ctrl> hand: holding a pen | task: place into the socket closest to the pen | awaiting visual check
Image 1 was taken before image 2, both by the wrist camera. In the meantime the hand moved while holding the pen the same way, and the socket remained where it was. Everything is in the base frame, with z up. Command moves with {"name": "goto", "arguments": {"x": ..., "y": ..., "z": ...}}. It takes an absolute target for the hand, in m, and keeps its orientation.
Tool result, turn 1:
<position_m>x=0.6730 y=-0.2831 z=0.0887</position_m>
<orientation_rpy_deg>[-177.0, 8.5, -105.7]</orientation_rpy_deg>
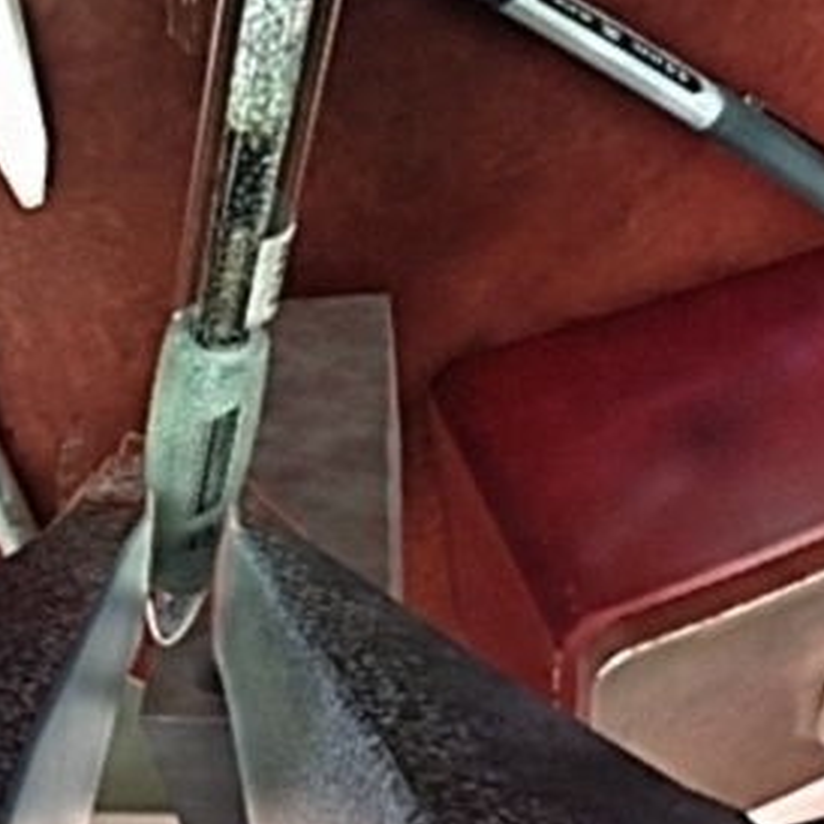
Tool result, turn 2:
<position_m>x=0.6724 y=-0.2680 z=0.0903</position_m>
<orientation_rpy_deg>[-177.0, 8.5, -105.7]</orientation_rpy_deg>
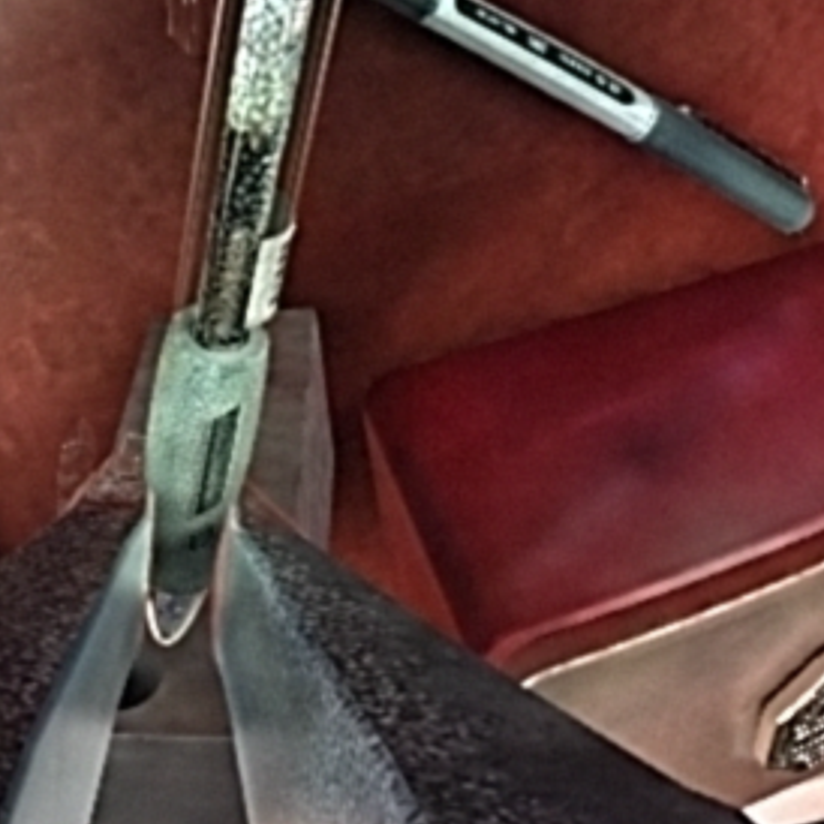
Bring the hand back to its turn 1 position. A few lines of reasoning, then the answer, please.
Now at x=0.6724 y=-0.2680 z=0.0903
Move by x=0.0006 y=-0.0151 z=-0.0016
x: 0.6724 + 0.0006 = 0.6730
y: -0.2680 - 0.0151 = -0.2831
z: 0.0903 - 0.0016 = 0.0887
So: {"name": "goto", "arguments": {"x": 0.6730, "y": -0.2831, "z": 0.0887}}
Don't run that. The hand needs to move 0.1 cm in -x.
{"name": "goto", "arguments": {"x": 0.6714, "y": -0.2680, "z": 0.0903}}
